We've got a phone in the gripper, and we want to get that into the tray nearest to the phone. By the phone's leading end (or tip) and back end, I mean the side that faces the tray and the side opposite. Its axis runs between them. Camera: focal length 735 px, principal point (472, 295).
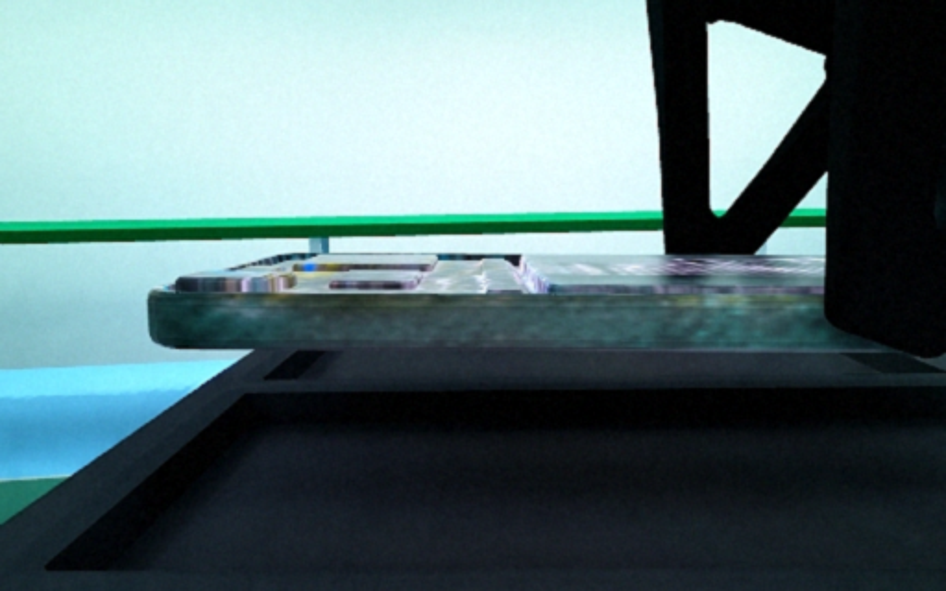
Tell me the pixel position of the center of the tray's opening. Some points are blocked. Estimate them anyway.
(655, 454)
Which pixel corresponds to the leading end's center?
(690, 310)
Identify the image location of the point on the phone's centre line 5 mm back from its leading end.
(692, 282)
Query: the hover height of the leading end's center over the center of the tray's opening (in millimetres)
26.6 mm
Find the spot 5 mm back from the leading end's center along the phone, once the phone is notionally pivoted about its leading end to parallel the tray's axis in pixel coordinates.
(691, 282)
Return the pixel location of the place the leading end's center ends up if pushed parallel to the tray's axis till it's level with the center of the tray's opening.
(686, 453)
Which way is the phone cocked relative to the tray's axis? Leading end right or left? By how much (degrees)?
Left, 1 degree
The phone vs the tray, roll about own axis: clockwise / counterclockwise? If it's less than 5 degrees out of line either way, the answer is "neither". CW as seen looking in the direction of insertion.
neither
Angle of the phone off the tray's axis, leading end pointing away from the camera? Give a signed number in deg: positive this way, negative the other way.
-1
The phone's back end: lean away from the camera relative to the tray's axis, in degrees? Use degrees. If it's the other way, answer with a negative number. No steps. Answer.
1
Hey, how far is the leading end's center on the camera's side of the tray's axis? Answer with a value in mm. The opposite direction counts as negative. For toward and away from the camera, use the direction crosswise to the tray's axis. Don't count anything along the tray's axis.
-1.7
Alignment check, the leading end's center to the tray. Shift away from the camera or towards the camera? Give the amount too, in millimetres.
Towards, 1.7 mm
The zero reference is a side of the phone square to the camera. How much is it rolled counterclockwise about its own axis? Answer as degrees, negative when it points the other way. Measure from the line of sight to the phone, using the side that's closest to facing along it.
17
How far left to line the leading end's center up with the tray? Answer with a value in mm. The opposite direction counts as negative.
5.4
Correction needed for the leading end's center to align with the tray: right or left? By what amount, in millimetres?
Left, 5.4 mm
